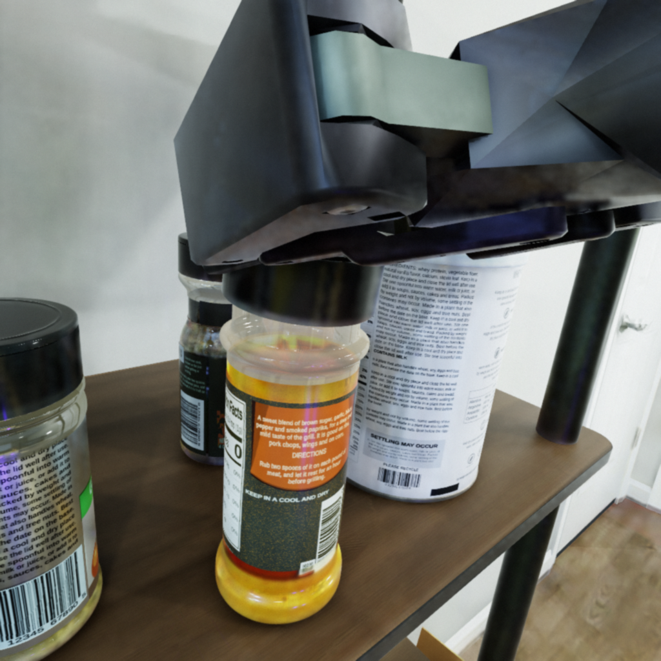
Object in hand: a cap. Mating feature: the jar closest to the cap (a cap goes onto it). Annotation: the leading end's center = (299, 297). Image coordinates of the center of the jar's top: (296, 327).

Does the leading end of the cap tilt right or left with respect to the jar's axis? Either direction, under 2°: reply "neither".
left

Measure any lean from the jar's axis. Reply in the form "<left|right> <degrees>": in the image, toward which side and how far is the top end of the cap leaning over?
right 4.0

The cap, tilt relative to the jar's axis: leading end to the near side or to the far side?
far side

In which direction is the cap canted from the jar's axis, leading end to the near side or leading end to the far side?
far side

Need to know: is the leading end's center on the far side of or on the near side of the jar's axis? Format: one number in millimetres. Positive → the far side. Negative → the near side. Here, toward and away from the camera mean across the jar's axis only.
0.0
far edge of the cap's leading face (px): (301, 277)
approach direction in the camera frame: [-0.09, 0.94, 0.32]
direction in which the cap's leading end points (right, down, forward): [-0.16, 0.92, 0.36]

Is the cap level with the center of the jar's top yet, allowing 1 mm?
no
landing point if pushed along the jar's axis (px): (297, 327)
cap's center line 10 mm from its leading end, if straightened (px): (301, 270)
